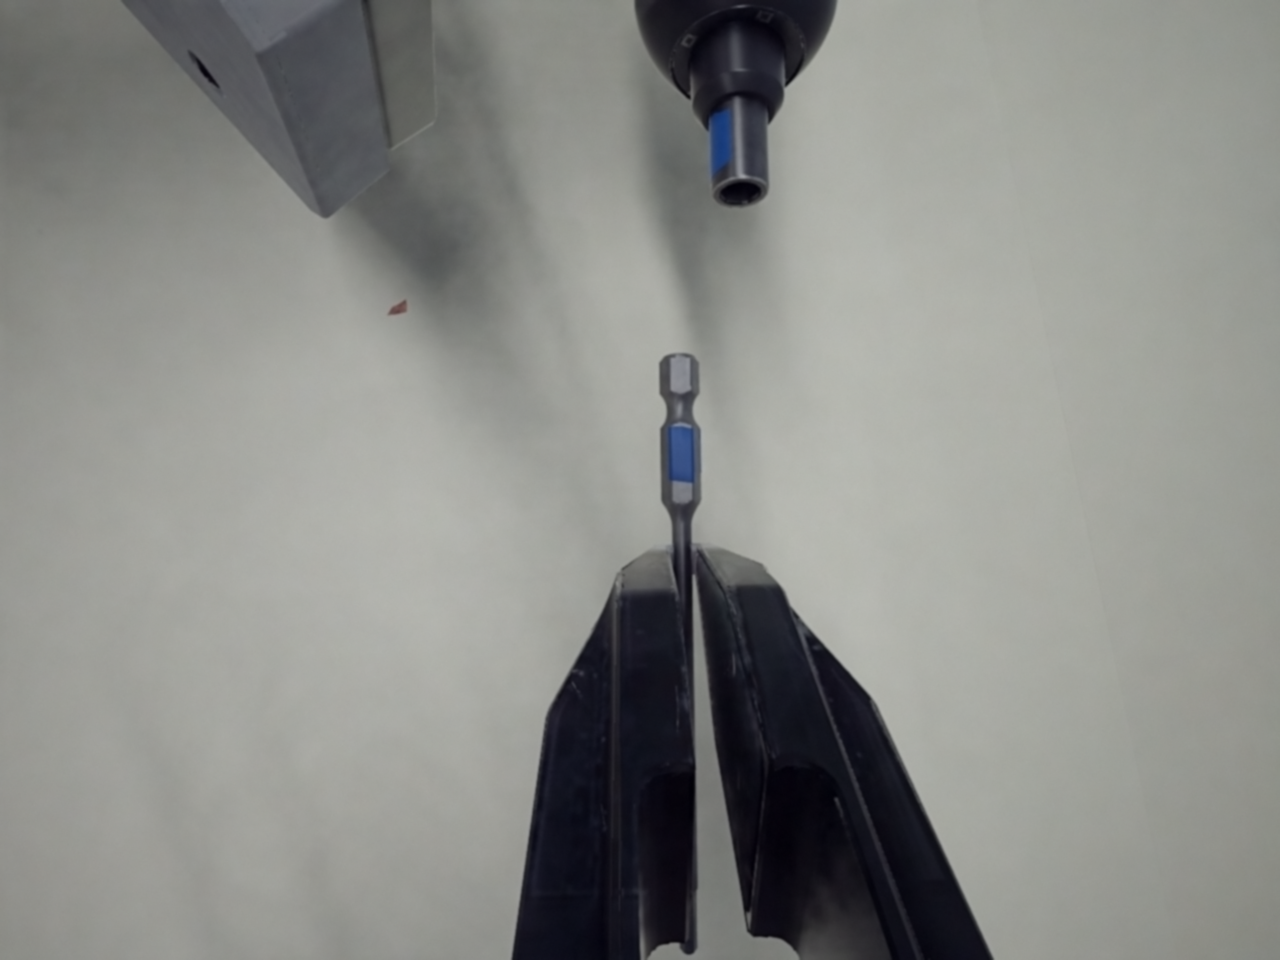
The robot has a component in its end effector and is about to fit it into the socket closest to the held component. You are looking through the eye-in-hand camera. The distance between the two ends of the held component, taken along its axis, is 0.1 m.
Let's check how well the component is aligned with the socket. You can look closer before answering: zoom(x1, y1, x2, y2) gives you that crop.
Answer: zoom(440, 100, 880, 540)
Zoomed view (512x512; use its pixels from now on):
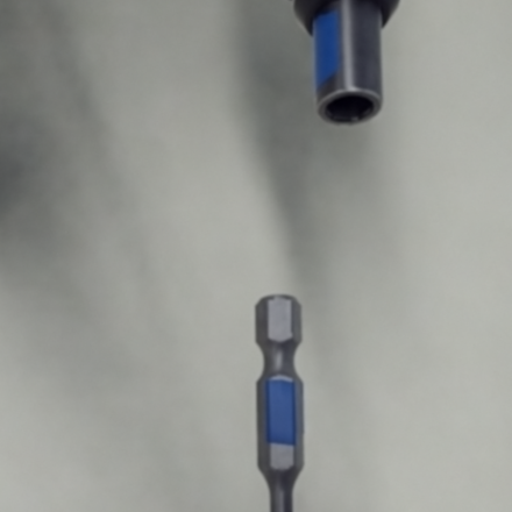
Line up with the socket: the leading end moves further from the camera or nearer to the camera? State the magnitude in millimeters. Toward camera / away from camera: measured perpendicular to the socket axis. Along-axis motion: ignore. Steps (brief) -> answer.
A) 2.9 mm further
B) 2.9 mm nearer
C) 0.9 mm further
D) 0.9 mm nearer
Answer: Leading end at (277, 298), socket at (349, 109)
Gap along the axis ≈ 28.5 mm
Pushed straight in, it lands at (275, 117)
Its miss has a component of 3.1 px further from the camera
Scale that way ≈ 3.51 px/mm
Offset = 3.1 / 3.51 = 0.9 mm
Answer: D
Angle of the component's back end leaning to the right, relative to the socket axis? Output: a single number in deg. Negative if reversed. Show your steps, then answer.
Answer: Leading end at (277, 298)
20 mm back along its center line: (280, 430)
If it were straight, that would be at (280, 429)
The difference has a component of 0.2 px to the left
At about 6.7 px/mm, that's 0.2 / 6.7 = 0.0 mm
Its back end leans asin(0.0 / 20) = 0° that way
Answer: 0
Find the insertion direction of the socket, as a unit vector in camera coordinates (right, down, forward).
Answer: [-0.01, -1.00, 0.08]
